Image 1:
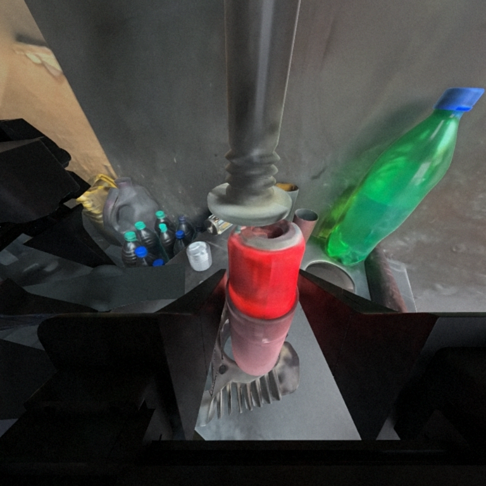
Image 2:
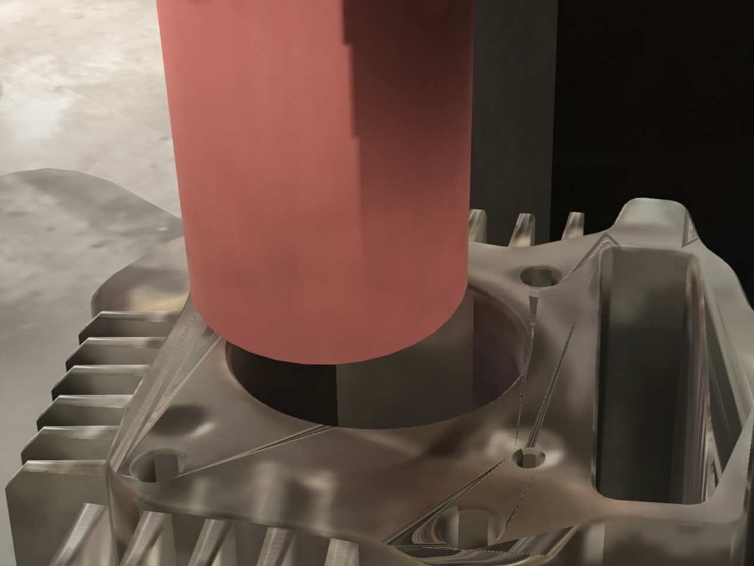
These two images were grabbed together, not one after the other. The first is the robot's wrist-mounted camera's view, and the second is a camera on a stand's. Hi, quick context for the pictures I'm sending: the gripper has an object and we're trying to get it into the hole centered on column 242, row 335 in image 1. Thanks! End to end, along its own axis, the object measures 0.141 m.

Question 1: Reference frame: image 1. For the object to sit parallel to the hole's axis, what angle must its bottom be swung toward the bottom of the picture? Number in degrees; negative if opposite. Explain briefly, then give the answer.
Bottom at (255, 346)
50 mm back along its center line: (257, 322)
If it were straight, that would be at (261, 331)
The difference has a component of 9.3 px toward the top of the picture
At about 1.34 px/mm, that's 9.3 / 1.34 = 6.9 mm
Its top leans asin(6.9 / 50) = 8° that way, so its bottom points toward the bottom of the picture
=> -8
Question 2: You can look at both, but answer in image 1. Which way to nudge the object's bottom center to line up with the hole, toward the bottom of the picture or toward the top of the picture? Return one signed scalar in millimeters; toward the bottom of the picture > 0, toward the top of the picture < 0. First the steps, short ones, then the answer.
Bottom at (255, 346), hole at (242, 335)
Gap along the axis ≈ 4.5 mm
Pushed straight in, it lands at (254, 347)
Its miss has a component of 12.2 px toward the bottom of the picture
Scale that way ≈ 1.08 px/mm
Offset = 12.2 / 1.08 = 11.3 mm
=> -11.3
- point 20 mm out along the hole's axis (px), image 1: (243, 329)
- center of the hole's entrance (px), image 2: (378, 342)
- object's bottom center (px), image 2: (328, 274)
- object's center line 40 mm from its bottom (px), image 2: (319, 65)
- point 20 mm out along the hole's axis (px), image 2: (376, 232)
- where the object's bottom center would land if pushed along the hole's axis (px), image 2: (329, 298)
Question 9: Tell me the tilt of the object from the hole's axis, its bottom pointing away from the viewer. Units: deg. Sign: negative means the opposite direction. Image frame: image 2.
8
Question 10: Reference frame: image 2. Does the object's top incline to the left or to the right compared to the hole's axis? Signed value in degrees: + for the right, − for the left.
0
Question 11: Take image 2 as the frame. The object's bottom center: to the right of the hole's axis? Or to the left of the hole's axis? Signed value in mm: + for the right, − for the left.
-7.7
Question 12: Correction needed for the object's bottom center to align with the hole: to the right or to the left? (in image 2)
right
